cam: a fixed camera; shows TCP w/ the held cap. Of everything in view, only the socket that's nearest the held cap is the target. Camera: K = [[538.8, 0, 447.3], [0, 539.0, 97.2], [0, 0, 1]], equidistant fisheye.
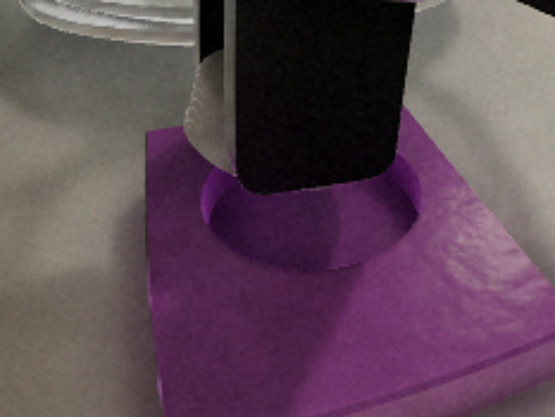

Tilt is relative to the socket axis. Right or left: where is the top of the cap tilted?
right

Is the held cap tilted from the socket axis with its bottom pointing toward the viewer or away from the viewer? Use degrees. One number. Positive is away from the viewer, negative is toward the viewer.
-5

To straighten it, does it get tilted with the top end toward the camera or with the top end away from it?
Top toward

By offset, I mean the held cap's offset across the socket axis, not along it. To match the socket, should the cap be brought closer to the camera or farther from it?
Closer

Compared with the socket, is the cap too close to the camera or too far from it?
Too far

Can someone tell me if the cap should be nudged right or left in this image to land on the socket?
It should be nudged right.

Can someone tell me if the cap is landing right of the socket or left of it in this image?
It's landing left of it.
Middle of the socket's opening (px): [311, 188]
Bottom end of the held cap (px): [273, 138]
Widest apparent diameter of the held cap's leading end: 181 px
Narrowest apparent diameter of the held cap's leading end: 85 px
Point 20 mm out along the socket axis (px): [306, 70]
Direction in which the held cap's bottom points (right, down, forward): [-0.34, 0.89, 0.30]
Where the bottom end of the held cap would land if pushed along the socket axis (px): [275, 162]
